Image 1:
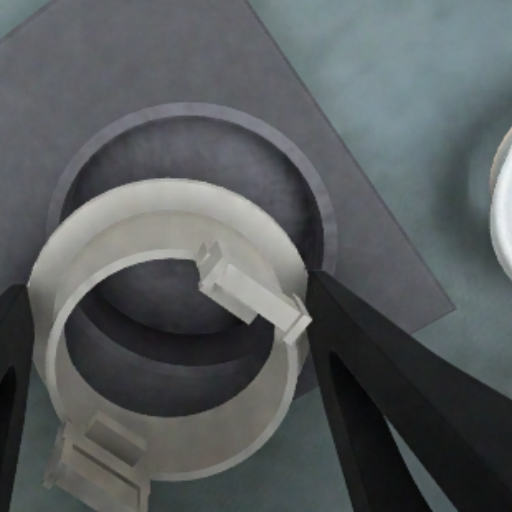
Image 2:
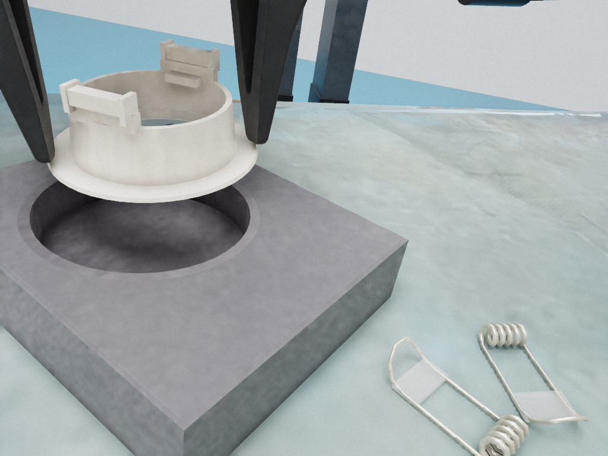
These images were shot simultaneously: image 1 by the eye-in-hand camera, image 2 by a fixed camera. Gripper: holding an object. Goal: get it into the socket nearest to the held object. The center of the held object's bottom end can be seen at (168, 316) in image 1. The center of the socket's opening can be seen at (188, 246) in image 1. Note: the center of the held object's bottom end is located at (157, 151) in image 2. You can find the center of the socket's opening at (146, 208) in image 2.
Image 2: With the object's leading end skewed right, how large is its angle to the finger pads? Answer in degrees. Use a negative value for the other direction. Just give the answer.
0
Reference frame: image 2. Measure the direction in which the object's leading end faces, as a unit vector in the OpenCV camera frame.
[-0.09, 0.81, 0.58]
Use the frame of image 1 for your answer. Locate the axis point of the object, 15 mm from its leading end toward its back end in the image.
(171, 358)
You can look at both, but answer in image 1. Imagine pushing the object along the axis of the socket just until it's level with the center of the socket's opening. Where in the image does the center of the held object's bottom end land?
(171, 282)
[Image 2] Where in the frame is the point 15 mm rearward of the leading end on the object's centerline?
(153, 105)
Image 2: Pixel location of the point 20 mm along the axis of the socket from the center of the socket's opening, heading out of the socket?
(145, 148)
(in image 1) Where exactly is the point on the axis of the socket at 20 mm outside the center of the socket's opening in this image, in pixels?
(187, 287)
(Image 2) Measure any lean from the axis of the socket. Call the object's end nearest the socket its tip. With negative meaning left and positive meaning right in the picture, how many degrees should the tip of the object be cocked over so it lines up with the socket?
-4°
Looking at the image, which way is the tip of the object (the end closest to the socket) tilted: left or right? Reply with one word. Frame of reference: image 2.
right
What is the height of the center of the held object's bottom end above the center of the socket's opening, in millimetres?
14.6
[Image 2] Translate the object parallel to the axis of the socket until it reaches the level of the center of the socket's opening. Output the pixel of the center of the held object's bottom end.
(158, 192)
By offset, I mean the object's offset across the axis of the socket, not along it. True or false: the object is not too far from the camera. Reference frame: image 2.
False
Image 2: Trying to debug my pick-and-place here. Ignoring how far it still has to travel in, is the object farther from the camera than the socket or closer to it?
Farther
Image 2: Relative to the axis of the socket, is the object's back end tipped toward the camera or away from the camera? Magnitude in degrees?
2° toward
